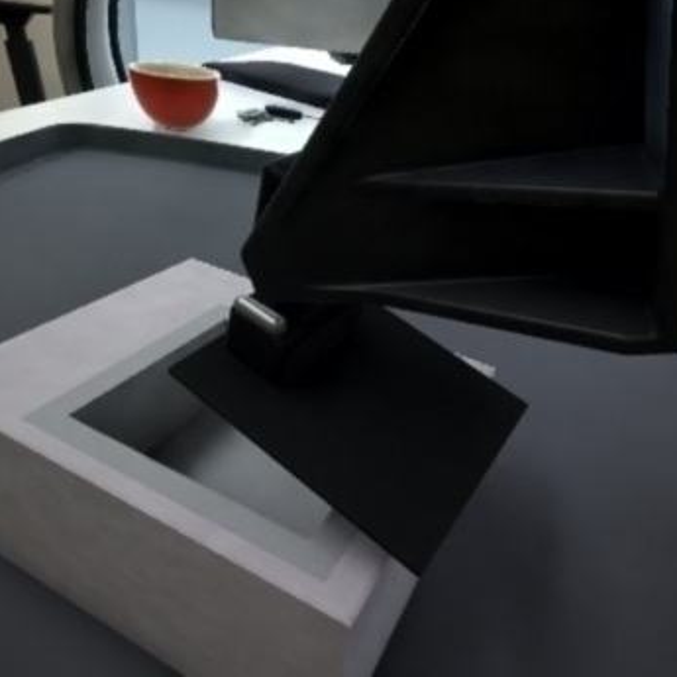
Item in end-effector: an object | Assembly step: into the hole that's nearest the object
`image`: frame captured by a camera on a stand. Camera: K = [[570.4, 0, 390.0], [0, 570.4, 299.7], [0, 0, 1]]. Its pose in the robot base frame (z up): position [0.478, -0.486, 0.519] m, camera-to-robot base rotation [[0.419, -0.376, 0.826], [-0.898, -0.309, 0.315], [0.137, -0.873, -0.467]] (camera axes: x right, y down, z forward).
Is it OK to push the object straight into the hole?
Not yet. Tilt the object's tail end 8° left and 12° farther from the camera, pivoting on its leading end. Turn it 6° counterclockwise, as seen from its tail end. Shift the object 27.3 mm left and 15.4 mm farther from the camera. Then slide it straight in.
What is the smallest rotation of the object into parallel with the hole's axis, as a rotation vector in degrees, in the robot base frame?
[-13, 7, 0]
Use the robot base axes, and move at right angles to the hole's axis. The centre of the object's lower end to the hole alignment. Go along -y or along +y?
+y
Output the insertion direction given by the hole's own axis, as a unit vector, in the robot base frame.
[0.00, 0.00, -1.00]
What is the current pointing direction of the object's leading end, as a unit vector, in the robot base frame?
[0.11, 0.22, -0.97]
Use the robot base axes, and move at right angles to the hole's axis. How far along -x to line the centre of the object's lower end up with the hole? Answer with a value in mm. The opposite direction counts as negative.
-0.1
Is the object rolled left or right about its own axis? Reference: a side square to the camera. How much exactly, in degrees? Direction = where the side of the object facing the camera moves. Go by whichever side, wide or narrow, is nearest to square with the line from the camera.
Left, 19°
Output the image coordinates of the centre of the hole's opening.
[257, 404]
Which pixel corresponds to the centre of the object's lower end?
[362, 392]
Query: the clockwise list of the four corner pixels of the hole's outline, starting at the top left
[67, 415], [225, 318], [417, 394], [308, 540]
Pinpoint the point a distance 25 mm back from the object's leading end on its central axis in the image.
[390, 321]
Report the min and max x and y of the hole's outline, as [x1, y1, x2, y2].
[67, 318, 417, 540]
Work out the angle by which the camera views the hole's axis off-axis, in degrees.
51°
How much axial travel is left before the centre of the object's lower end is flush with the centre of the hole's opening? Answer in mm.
18.3 mm
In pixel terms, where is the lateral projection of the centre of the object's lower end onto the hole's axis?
[259, 350]
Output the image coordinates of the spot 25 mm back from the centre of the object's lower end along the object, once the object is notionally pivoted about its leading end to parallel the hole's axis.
[374, 305]
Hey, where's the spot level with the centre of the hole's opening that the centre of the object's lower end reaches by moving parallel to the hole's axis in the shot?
[354, 447]
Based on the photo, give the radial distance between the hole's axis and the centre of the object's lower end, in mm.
31.3 mm
